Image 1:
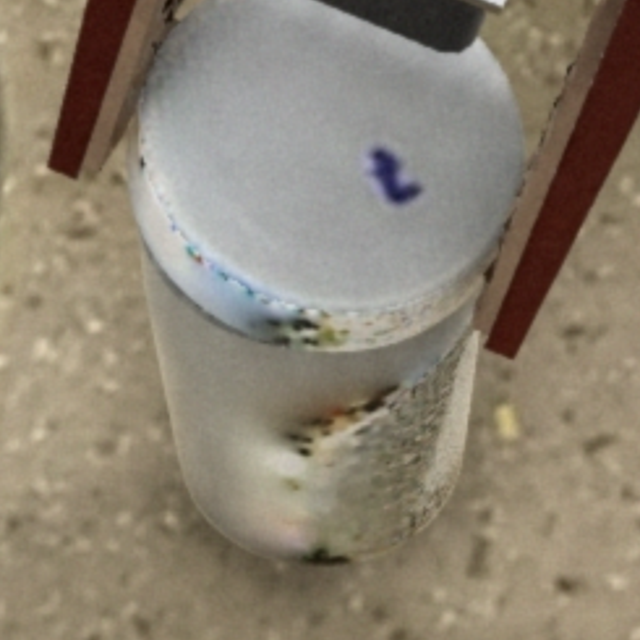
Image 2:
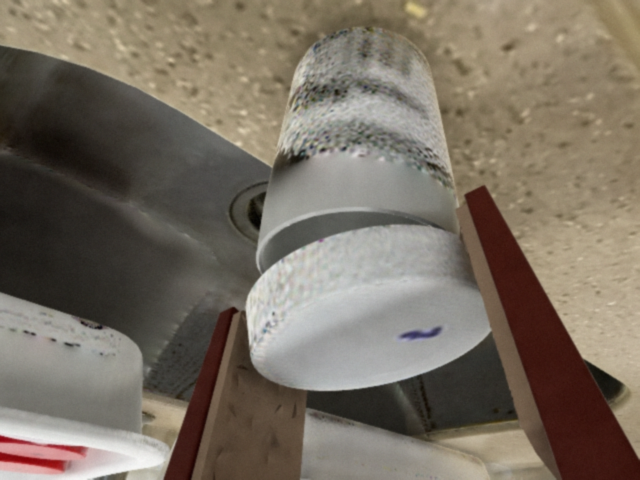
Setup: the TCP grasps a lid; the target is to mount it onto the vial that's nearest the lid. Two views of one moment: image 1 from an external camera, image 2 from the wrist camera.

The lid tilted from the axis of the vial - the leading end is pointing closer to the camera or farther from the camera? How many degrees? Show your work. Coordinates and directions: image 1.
Leading end at (320, 175)
10 mm back along its center line: (333, 134)
If it were straight, that would be at (318, 122)
The difference has a component of 10.9 px closer to the camera
At about 7.59 px/mm, that's 10.9 / 7.59 = 1.4 mm
Its rear end leans asin(1.4 / 10) = 8° that way, so its leading end points farther from the camera
So: 8° farther
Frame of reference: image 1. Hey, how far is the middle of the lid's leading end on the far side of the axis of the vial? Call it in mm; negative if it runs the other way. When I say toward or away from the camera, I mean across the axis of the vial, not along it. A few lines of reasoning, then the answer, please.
Image 1: leading end at (320, 175), vial at (313, 199)
Image 2: leading end at (364, 296), vial at (358, 270)
Let g be the gap along the axis, d the offset away from image 1's camera, and s the offset to the right in image 1
s ≈ 0.8 mm
In image 1 it looks 2.5 mm out along the axis: 0.57 g + 0.82 d = 2.5
In image 2 it looks 4.6 mm out along the axis: 0.87 g - 0.3 d - 0.39 s = 4.6
Solving: g = 5.4 mm, d = -0.7 mm
So: -0.7
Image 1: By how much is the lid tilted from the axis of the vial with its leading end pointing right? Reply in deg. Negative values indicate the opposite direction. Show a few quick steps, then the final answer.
Leading end at (320, 175)
10 mm back along its center line: (333, 134)
If it were straight, that would be at (318, 122)
The difference has a component of 15.1 px right
At about 9.26 px/mm, that's 15.1 / 9.26 = 1.6 mm
Its rear end leans asin(1.6 / 10) = 9° that way, so its leading end points left
So: -9
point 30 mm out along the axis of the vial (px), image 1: (307, 38)
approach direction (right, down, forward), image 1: [-0.03, 0.56, 0.83]
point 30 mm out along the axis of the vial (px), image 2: (355, 438)
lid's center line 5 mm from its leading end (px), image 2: (370, 320)
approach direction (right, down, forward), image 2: [0.06, -0.84, 0.54]
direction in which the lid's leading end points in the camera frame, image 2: [-0.15, -0.80, 0.58]
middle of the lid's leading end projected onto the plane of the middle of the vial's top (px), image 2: (364, 269)
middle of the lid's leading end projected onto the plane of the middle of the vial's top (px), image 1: (321, 204)
